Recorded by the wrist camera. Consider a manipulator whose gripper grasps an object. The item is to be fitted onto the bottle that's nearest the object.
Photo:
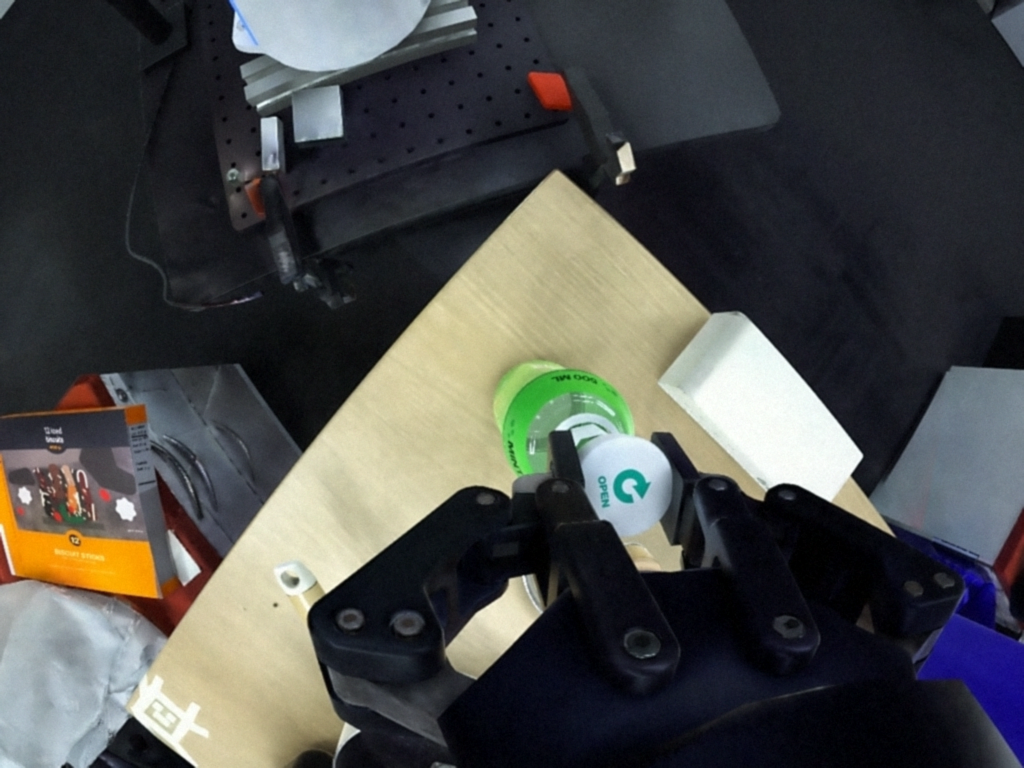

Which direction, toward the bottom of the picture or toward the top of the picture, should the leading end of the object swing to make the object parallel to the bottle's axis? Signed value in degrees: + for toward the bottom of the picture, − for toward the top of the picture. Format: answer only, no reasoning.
-9

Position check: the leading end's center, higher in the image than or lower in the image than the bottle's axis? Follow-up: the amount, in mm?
Higher, 1 mm

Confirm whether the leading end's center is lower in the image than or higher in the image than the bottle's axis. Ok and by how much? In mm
Higher, 1 mm
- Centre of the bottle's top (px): (596, 462)
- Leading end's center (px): (612, 479)
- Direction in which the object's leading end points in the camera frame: [0.00, 0.08, 1.00]
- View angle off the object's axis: 13 degrees
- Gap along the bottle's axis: 32 mm
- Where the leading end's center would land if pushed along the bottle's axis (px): (591, 458)
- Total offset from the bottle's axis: 2 mm
